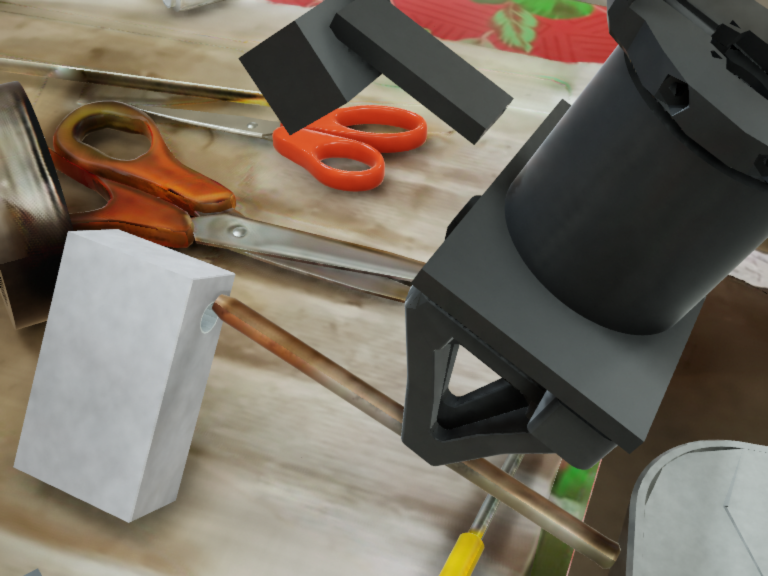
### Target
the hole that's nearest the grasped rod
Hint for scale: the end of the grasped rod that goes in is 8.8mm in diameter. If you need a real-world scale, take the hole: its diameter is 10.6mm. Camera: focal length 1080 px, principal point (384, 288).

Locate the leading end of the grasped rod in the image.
(217, 302)
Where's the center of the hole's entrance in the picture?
(209, 317)
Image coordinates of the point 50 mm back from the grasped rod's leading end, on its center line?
(340, 381)
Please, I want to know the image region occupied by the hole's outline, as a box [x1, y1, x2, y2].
[201, 302, 218, 332]
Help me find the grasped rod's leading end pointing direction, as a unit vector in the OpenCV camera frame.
[-0.84, -0.53, 0.13]
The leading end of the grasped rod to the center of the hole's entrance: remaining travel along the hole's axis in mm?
3.0 mm
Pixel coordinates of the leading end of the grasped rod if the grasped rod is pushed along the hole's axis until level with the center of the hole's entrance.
(209, 299)
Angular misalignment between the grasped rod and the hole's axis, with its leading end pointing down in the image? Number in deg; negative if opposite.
-11
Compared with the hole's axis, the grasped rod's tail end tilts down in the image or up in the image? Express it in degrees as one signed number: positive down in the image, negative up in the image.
11
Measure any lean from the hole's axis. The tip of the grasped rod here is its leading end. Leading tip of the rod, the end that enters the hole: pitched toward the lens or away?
Toward the lens
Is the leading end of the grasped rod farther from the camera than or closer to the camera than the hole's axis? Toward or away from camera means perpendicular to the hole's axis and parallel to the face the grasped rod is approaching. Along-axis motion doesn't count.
closer
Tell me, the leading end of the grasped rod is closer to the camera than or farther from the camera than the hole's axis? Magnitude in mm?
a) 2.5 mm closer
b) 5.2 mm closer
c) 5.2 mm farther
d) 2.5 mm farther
b
